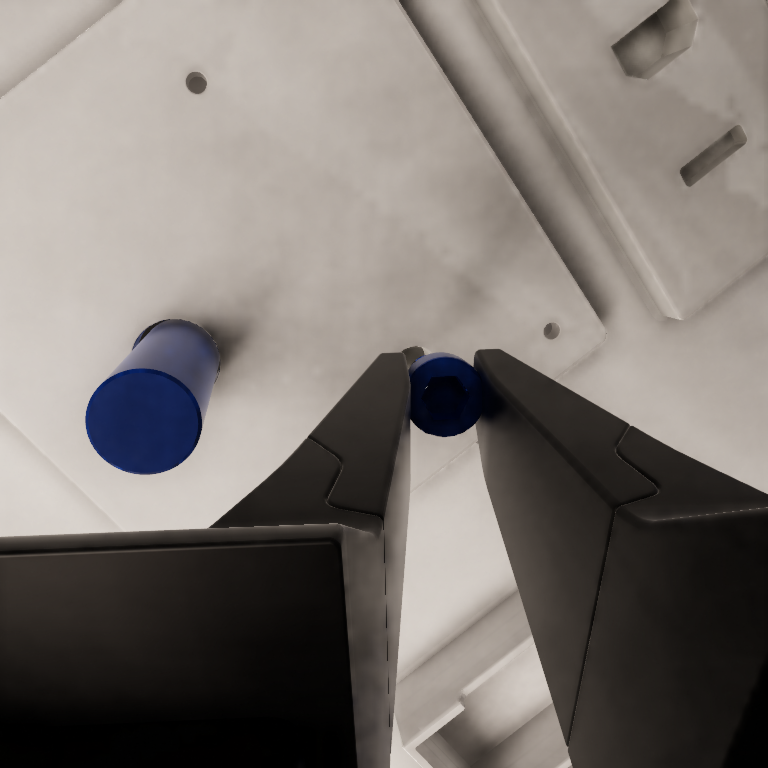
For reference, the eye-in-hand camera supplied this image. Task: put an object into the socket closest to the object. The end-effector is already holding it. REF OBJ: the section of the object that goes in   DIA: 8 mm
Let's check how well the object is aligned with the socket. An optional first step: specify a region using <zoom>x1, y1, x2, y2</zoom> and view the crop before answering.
<zoom>360, 300, 520, 460</zoom>
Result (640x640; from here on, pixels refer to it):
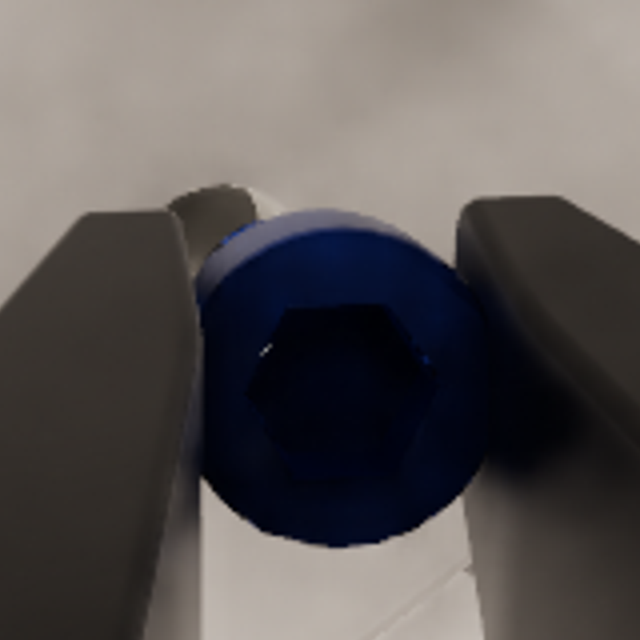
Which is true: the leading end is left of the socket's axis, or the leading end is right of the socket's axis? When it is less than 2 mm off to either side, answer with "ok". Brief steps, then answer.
Leading end at [275, 299], socket at [220, 267]
Gap along the axis ≈ 14.5 mm
Pushed straight in, it lands at [210, 238]
Its miss has a component of 10.3 px left
Scale that way ≈ 18.1 px/mm
Offset = 10.3 / 18.1 = 0.6 mm
=> ok
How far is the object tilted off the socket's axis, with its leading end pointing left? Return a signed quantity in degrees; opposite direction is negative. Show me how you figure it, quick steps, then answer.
Leading end at [275, 299]
20 mm back along its center line: [318, 359]
If it were straight, that would be at [393, 410]
The difference has a component of 73.8 px left
At about 23.39 px/mm, that's 73.8 / 23.39 = 3.2 mm
Its rear end leans asin(3.2 / 20) = 9° that way, so its leading end points right
=> -9
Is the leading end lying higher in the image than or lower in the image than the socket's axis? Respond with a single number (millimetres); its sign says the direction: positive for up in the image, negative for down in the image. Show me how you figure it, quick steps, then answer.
Leading end at [275, 299], socket at [220, 267]
Gap along the axis ≈ 14.5 mm
Pushed straight in, it lands at [210, 238]
Its miss has a component of 29.6 px up in the image
Scale that way ≈ 18.11 px/mm
Offset = 29.6 / 18.11 = 1.6 mm
=> 1.6
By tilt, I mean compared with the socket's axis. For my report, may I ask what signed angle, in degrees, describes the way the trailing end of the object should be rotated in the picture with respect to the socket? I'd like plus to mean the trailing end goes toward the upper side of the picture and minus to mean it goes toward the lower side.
-6°
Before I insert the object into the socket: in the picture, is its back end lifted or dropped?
Lifted
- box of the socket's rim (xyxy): [139, 186, 299, 347]
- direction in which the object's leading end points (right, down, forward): [-0.02, -0.14, 0.99]
